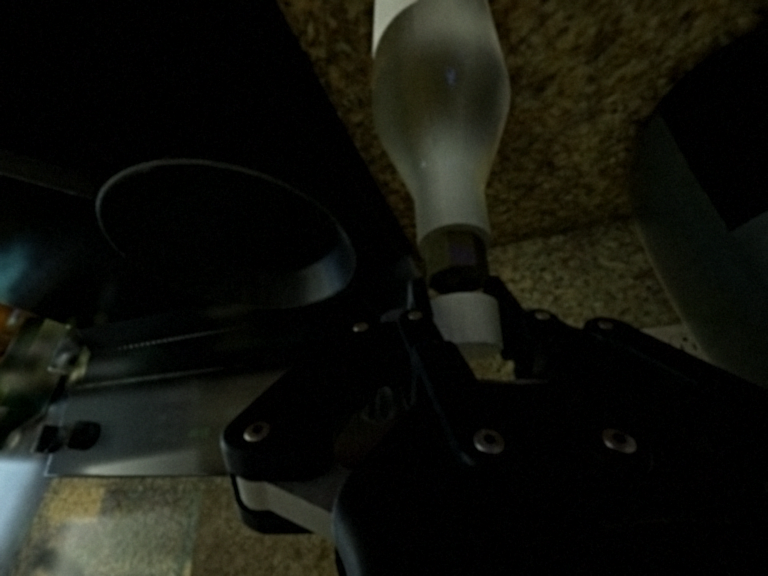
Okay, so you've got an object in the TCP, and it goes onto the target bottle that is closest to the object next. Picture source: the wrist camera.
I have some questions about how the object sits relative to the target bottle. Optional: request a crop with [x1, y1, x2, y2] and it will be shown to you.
[380, 220, 510, 350]
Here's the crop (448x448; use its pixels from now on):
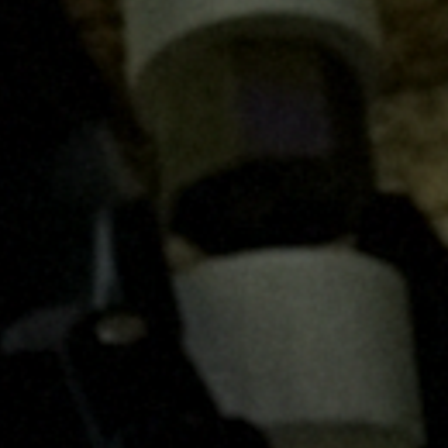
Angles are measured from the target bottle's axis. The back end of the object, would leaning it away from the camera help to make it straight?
No
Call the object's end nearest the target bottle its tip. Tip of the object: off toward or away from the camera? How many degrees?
Toward, 4.6°
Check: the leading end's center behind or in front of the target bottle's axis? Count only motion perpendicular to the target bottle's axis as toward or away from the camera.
Behind
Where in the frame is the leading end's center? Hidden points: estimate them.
(274, 302)
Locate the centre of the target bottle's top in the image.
(268, 211)
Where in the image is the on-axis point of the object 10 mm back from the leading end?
(282, 380)
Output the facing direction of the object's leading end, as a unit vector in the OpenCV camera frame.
[-0.01, -0.90, 0.43]
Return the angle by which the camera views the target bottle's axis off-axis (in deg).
59.6
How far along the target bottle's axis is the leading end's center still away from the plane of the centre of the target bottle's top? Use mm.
6.3 mm
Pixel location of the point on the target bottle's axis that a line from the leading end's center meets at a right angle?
(273, 258)
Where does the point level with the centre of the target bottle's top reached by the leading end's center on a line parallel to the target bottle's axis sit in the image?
(269, 257)
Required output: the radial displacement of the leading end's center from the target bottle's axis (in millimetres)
11.3
